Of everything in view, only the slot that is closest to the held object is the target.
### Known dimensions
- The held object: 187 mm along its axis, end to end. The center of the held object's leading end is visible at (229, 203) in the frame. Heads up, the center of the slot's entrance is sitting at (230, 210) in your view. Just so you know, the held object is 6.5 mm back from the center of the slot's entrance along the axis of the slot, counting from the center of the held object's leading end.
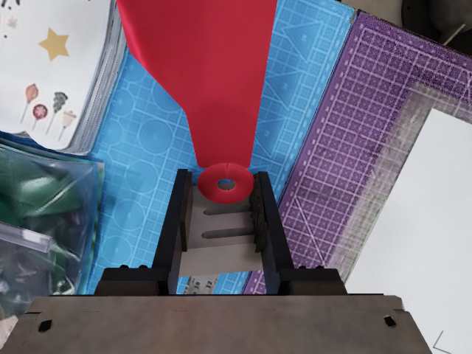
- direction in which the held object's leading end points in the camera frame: [0.08, 0.76, 0.65]
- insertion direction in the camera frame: [0.09, 0.81, 0.58]
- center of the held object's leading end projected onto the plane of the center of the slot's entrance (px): (230, 210)
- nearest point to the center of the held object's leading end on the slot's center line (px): (229, 203)
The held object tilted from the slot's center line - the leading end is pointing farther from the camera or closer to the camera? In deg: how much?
farther, 4.6°
